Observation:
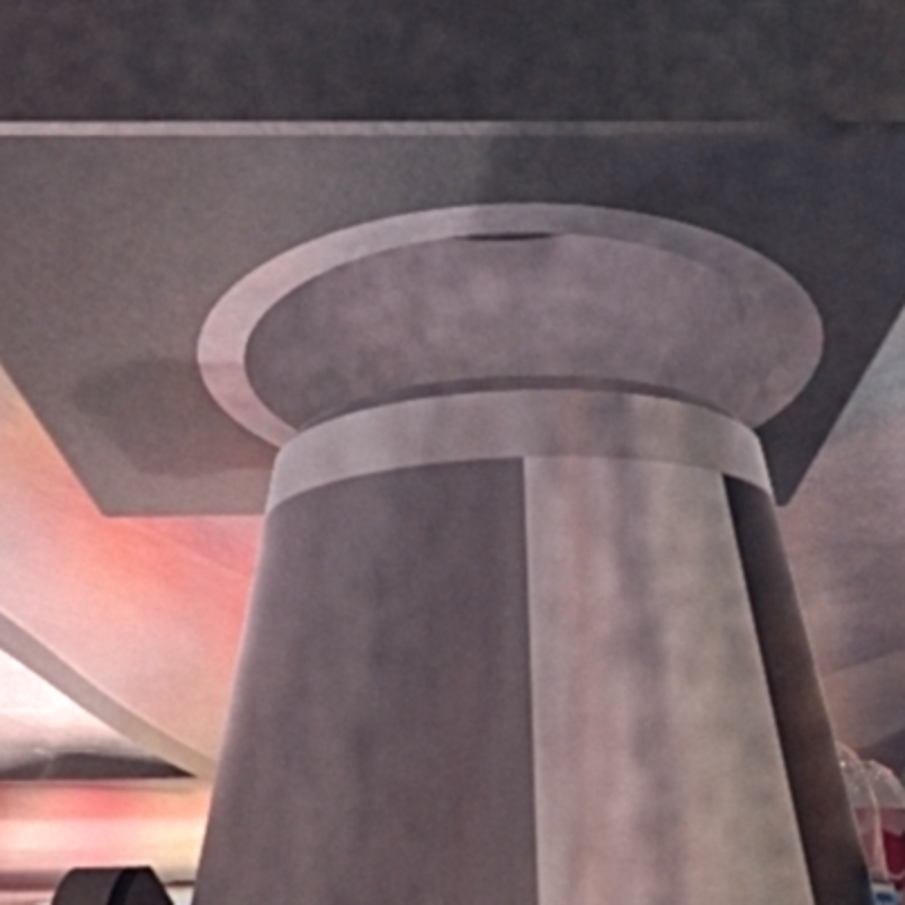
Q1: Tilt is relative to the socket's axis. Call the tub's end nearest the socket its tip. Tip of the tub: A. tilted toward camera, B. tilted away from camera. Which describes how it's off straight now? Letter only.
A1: A

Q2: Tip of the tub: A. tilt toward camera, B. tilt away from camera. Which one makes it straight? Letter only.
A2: B
